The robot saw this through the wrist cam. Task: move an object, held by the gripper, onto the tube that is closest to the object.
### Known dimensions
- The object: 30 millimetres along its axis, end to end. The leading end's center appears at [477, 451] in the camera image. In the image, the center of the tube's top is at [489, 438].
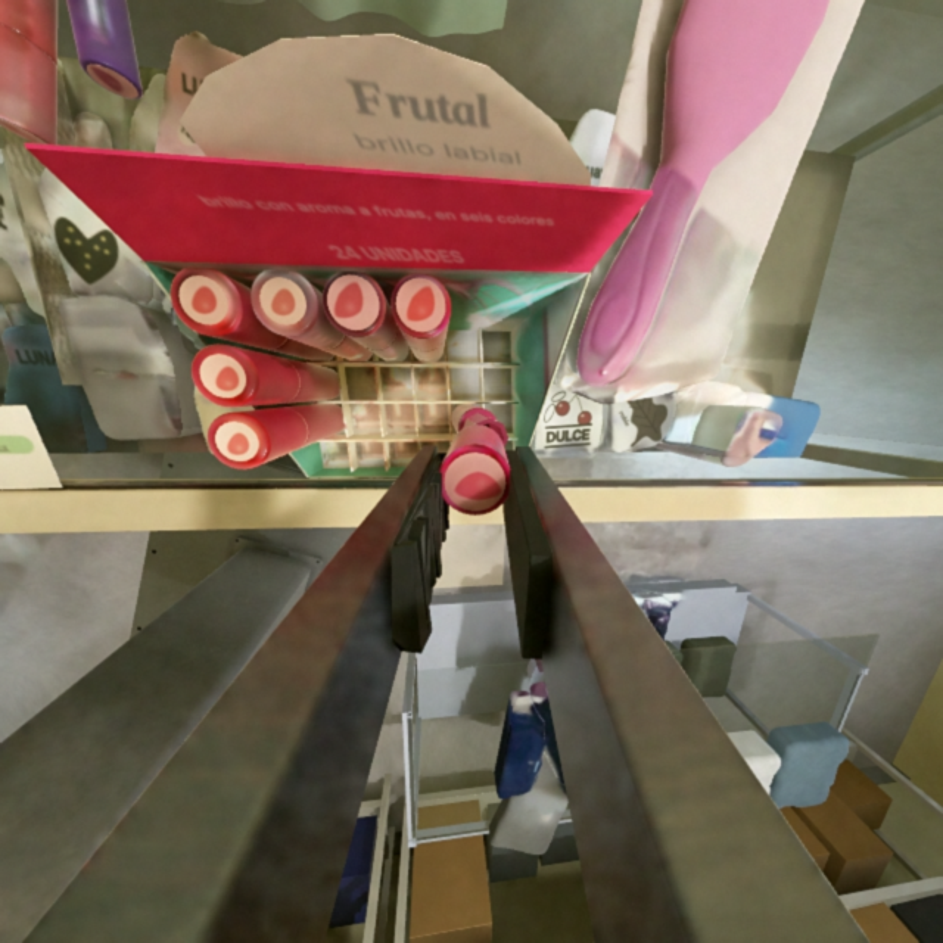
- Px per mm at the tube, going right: 3.0

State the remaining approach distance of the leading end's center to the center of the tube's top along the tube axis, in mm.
Unclear when looking along the axis: probably 2 to 13 mm. A look from the side would settle it.
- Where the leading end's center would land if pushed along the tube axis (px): [475, 449]

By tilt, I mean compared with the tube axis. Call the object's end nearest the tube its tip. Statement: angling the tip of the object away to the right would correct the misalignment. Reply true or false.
false

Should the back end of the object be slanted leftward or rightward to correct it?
It should be slanted rightward.

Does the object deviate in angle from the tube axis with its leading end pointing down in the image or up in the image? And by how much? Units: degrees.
Up, 3°

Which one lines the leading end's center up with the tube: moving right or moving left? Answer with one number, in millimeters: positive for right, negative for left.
4.6

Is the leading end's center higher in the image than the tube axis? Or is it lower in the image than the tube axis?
Lower

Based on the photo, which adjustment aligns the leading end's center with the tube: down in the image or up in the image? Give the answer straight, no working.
Up
